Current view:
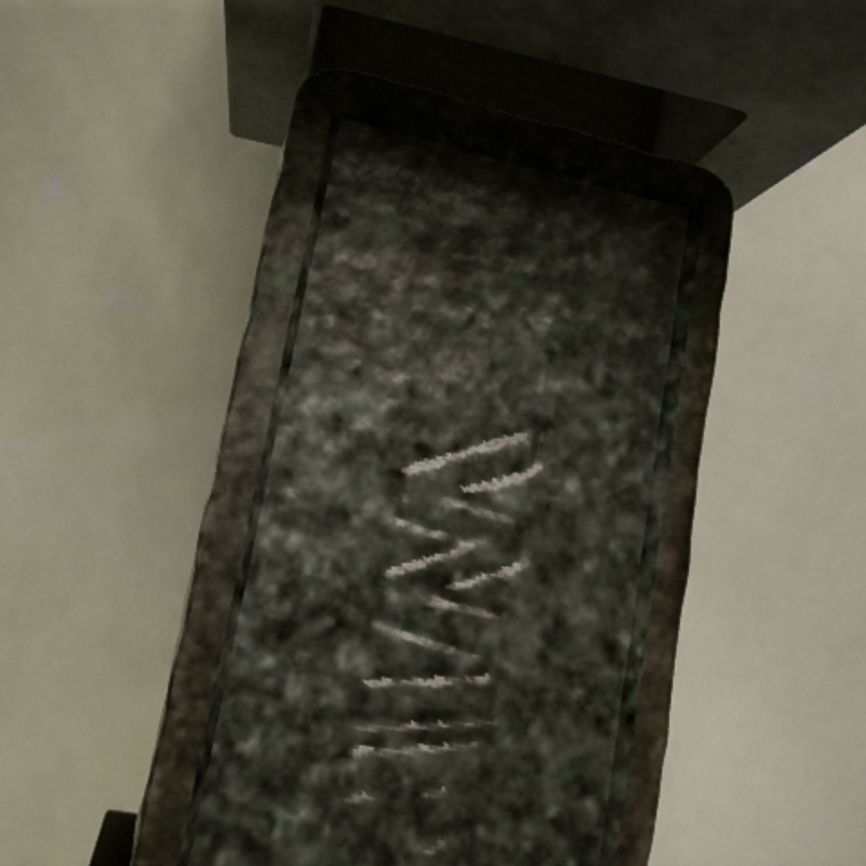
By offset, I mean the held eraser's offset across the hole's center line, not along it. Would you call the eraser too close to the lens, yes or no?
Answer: Yes
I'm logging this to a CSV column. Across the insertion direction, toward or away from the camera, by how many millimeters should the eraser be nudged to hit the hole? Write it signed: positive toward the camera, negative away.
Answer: -5
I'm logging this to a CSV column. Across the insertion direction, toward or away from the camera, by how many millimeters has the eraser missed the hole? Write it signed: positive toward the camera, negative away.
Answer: 5
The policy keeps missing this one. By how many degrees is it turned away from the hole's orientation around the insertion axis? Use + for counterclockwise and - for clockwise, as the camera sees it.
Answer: -3°
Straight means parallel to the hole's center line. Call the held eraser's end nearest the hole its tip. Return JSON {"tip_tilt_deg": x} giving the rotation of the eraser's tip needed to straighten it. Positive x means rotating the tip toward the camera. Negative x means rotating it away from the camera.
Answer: {"tip_tilt_deg": 3}
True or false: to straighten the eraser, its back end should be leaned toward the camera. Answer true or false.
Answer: false
